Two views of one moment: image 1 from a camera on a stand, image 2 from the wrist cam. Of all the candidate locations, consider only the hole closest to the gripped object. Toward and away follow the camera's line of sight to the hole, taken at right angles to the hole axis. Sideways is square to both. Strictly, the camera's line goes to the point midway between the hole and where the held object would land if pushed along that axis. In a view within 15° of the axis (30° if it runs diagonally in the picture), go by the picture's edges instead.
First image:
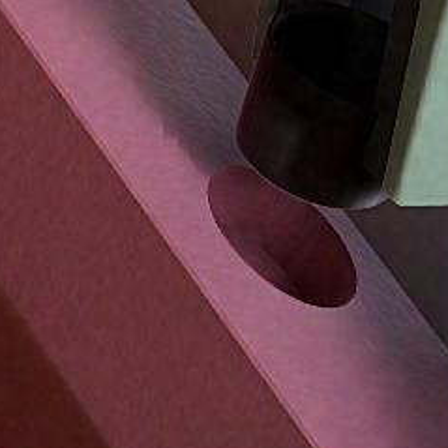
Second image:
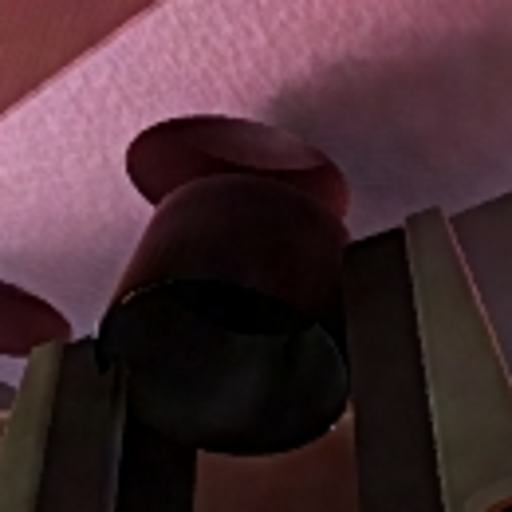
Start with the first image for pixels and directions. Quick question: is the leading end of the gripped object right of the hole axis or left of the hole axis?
Left
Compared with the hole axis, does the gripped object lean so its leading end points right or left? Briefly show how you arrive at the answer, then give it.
Leading end at [311, 162]
10 mm back along its center line: [336, 108]
If it were straight, that would be at [353, 117]
The difference has a component of 18.3 px left
At about 6.77 px/mm, that's 18.3 / 6.77 = 2.7 mm
Its rear end leans asin(2.7 / 10) = 16° that way, so its leading end points right
Final answer: Right
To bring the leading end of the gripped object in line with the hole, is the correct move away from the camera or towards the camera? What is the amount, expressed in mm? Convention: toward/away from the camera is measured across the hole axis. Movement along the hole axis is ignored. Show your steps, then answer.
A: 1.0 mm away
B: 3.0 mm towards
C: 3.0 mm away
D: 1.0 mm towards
The first image: leading end at [311, 162], hole at [282, 235]
The second image: leading end at [254, 250], hole at [237, 183]
Let g be the gap along the axis, d the offset away from the first image's camera, and s the offset to the right in the first image
s ≈ -4.3 mm
In the first image it looks 11.0 mm out along the axis: 0.88 g + 0.47 d = 11.0
In the second image it looks 3.7 mm across the axis (right is positive): 0.99 d - 0.16 s = 3.7
Solving: g = 10.9 mm, d = 3.0 mm
Final answer: B
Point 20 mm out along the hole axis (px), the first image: [364, 147]
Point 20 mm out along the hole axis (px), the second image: [204, 325]
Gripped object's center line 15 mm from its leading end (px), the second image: [229, 343]
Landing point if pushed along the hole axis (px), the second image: [270, 174]
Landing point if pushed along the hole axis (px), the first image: [268, 209]
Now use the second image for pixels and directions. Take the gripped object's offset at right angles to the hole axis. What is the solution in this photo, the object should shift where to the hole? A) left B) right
A
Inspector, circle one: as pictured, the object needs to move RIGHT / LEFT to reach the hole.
Left
